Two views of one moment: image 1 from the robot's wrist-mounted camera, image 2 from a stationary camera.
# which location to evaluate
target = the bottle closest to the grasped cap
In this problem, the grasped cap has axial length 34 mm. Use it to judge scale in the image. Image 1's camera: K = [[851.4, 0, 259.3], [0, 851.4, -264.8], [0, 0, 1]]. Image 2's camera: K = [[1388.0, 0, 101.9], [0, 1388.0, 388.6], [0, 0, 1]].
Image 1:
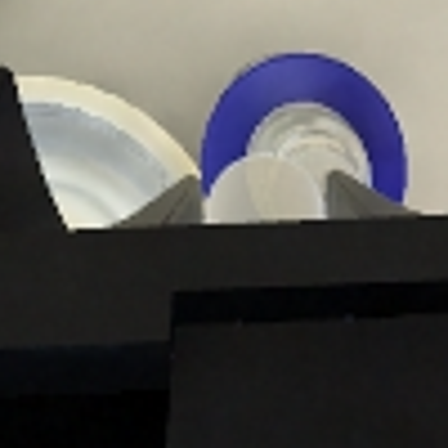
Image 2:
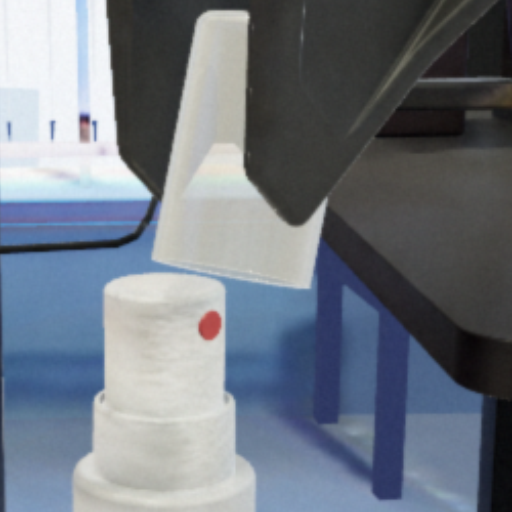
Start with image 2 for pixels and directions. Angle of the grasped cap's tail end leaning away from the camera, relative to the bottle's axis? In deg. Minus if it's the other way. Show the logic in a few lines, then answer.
If it were straight, the grasped cap would be seen about 78° from end-on
It's seen about 87° from end-on
Its tail end leans 87 - 78 = 9° away from the camera, so its leading end points towards the camera
So: 9

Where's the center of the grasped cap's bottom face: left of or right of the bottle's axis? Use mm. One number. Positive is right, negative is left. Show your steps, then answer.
Leading end at (230,273), bottle at (164,284)
Gap along the axis ≈ 2.7 mm
Pushed straight on, it lands at (230,292)
Its miss has a component of 65.4 px right
Scale that way ≈ 7.13 px/mm
Offset = 65.4 / 7.13 = 9.2 mm
So: 9.2

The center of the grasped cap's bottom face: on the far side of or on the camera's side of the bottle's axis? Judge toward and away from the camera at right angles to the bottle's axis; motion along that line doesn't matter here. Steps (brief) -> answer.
Leading end at (230,273), bottle at (164,284)
Gap along the axis ≈ 2.7 mm
Pushed straight on, it lands at (230,292)
Its miss has a component of 8.8 px towards the camera
Scale that way ≈ 1.55 px/mm
Offset = 8.8 / 1.55 = 5.7 mm
So: Camera's side
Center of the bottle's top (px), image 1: (319,196)
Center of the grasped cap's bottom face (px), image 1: (264,216)
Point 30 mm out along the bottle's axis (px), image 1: (335,225)
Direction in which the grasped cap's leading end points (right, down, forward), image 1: [-0.01, 0.12, 0.99]
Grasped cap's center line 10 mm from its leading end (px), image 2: (244,201)
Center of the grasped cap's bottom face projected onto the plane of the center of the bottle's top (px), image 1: (264,214)

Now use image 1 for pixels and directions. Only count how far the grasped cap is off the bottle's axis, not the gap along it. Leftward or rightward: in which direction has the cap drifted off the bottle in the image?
Leftward

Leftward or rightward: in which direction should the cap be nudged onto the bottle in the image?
Rightward

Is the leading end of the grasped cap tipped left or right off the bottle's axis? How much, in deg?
1° right
